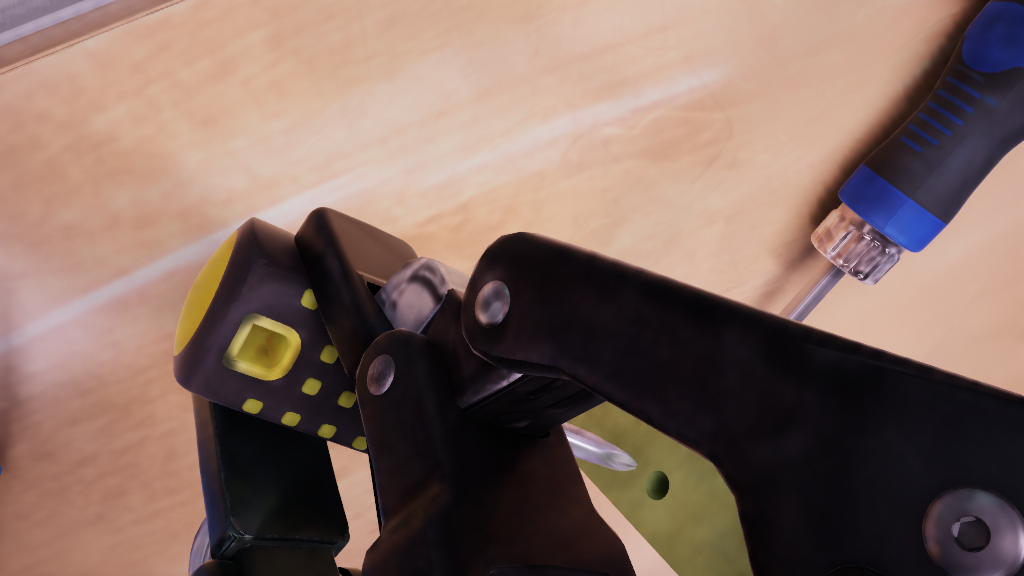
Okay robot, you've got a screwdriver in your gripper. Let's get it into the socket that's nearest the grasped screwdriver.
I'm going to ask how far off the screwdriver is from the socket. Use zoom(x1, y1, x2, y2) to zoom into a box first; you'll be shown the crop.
zoom(560, 410, 700, 550)
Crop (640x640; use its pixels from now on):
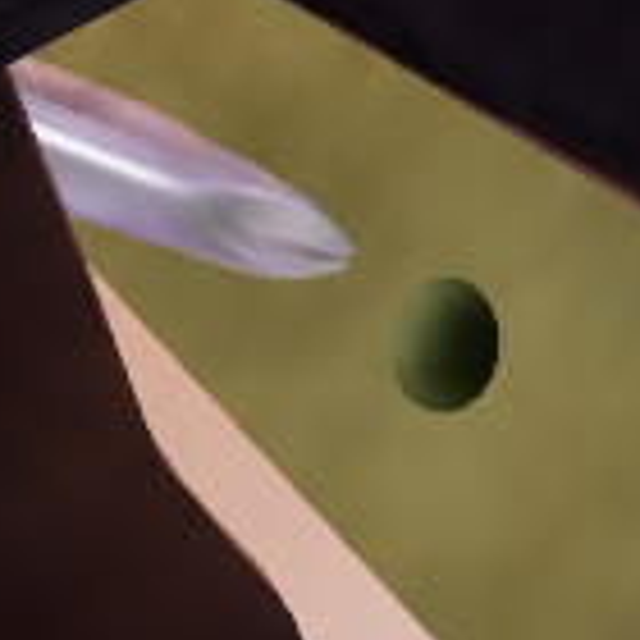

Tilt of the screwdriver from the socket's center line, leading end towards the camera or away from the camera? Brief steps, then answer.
Leading end at [342, 255]
10 mm back along its center line: [195, 195]
If it were straight, that would be at [212, 219]
The difference has a component of 24.1 px away from the camera
At about 15.65 px/mm, that's 24.1 / 15.65 = 1.5 mm
Its rear end leans asin(1.5 / 10) = 9° that way, so its leading end points towards the camera
Final answer: towards

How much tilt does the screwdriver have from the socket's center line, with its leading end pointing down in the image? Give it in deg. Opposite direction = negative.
5

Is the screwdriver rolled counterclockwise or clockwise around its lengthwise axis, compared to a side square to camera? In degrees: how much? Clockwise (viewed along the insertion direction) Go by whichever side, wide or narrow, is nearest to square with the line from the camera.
7° clockwise

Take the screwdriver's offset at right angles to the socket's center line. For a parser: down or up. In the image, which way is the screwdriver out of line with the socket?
up
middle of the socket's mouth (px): [444, 344]
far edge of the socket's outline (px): [391, 330]
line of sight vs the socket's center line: 38°
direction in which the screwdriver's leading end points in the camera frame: [0.79, 0.40, 0.45]
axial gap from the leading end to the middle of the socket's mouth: 9.7 mm
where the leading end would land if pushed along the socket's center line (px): [460, 287]
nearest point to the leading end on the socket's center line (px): [325, 314]
